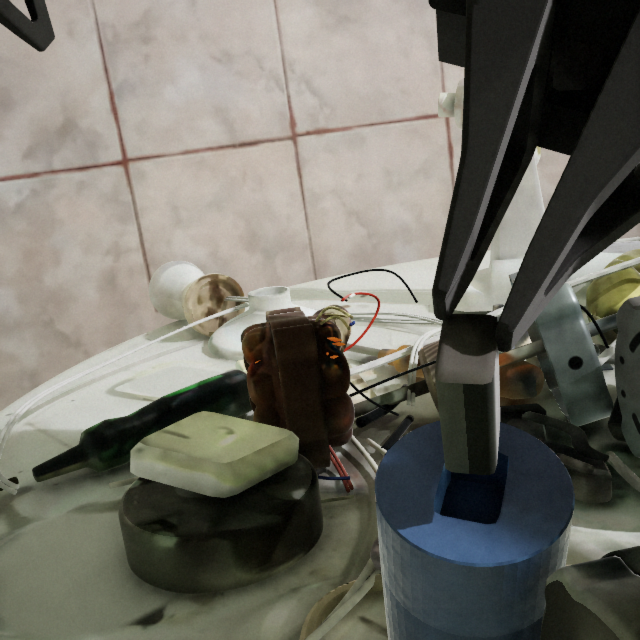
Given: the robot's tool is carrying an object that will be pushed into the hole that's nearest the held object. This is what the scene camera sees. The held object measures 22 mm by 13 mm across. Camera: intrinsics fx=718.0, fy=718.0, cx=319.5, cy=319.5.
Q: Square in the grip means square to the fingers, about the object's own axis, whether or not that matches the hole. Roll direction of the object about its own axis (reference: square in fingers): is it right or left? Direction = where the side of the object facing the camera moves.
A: right
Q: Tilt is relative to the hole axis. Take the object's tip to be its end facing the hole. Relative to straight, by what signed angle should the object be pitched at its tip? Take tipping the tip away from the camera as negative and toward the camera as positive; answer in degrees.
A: +9°
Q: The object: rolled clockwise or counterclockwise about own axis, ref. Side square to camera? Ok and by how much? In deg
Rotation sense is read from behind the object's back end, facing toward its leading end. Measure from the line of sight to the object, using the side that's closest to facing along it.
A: clockwise, 8 deg
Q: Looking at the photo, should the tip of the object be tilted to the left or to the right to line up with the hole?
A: To the left.
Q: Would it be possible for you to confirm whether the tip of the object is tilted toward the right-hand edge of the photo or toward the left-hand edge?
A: It is tilted toward the right-hand edge.
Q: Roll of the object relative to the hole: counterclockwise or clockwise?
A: counterclockwise
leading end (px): [473, 441]
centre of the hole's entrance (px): [472, 482]
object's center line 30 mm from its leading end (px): [468, 363]
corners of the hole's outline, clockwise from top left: [449, 444], [510, 454], [497, 526], [430, 513]
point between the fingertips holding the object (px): [470, 325]
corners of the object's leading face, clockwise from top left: [452, 407], [501, 410], [496, 479], [443, 474]
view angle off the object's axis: 37 deg
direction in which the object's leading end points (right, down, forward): [0.18, 0.72, 0.67]
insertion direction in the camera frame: [0.10, 0.82, 0.56]
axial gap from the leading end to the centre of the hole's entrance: 0.016 m
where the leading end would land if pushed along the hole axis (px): [471, 483]
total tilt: 10 deg
